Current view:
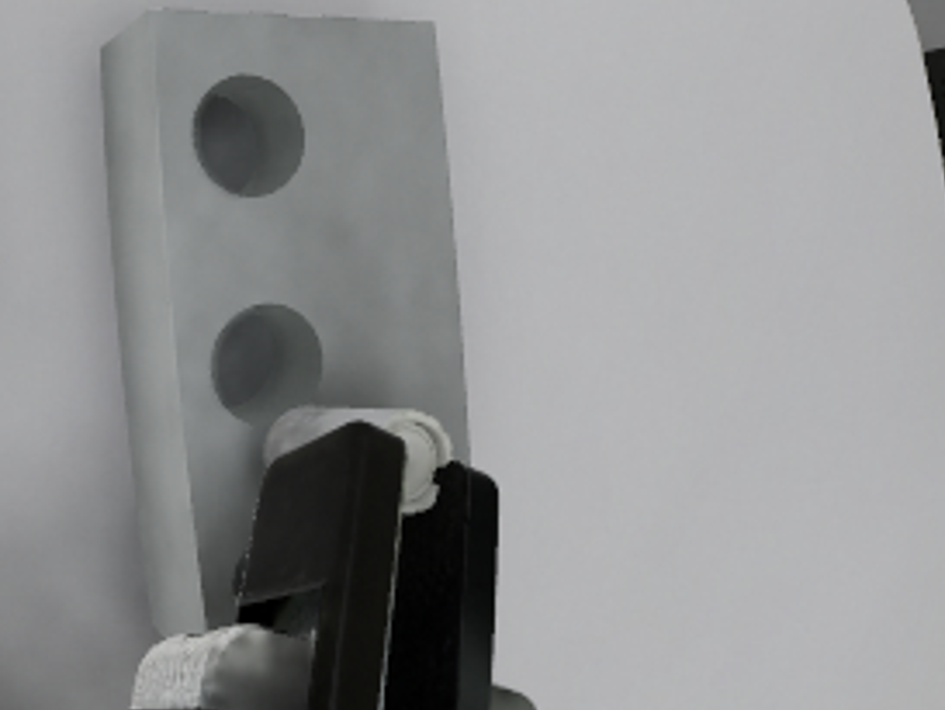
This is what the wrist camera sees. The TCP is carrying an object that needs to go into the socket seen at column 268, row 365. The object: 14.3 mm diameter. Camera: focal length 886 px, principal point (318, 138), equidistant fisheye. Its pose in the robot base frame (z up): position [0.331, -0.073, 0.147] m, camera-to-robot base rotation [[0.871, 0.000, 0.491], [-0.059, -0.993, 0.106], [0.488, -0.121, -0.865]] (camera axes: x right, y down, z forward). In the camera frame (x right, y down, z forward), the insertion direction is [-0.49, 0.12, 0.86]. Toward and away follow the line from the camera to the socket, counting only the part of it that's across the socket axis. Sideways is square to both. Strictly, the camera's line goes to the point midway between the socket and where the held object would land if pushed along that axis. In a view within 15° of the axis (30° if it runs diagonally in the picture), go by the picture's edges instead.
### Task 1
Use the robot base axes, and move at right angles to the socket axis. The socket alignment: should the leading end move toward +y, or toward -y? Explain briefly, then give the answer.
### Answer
Move toward the bottom of the picture ≈ -11.0 mm, along [-0.41, -0.91, 0.00]
Move away from the viewer ≈ -9.9 mm, along [0.91, -0.41, 0.00]
y: -11.0 × -0.91 + -9.9 × -0.41 = 14.1 mm
Answer: +y
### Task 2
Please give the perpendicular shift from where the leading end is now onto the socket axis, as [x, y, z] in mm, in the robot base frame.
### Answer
[-4.6, 14.1, 0.0]
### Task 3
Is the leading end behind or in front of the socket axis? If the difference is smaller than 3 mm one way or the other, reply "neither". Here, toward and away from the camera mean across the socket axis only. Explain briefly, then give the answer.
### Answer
Leading end at (305, 453), socket at (268, 365)
Gap along the axis ≈ 1.2 mm
Pushed straight in, it lands at (301, 451)
Its miss has a component of 58.2 px away from the viewer
Scale that way ≈ 5.85 px/mm
Offset = 58.2 / 5.85 = 9.9 mm
Answer: behind
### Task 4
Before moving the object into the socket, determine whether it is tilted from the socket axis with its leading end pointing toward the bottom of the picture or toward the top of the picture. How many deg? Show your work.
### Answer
Leading end at (305, 453)
20 mm back along its center line: (378, 459)
If it were straight, that would be at (377, 480)
The difference has a component of 19.7 px toward the top of the picture
At about 7.45 px/mm, that's 19.7 / 7.45 = 2.6 mm
Its tail end leans asin(2.6 / 20) = 7° that way, so its leading end points toward the bottom of the picture
Answer: down, 7°
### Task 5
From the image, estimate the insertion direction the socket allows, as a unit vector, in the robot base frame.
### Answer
[0.00, 0.00, -1.00]
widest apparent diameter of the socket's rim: 123 px
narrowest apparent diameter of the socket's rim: 111 px
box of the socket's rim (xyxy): [210, 303, 322, 425]
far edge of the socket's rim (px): (319, 382)
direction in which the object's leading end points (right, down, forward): [-0.49, 0.25, 0.83]
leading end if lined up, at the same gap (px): (272, 365)
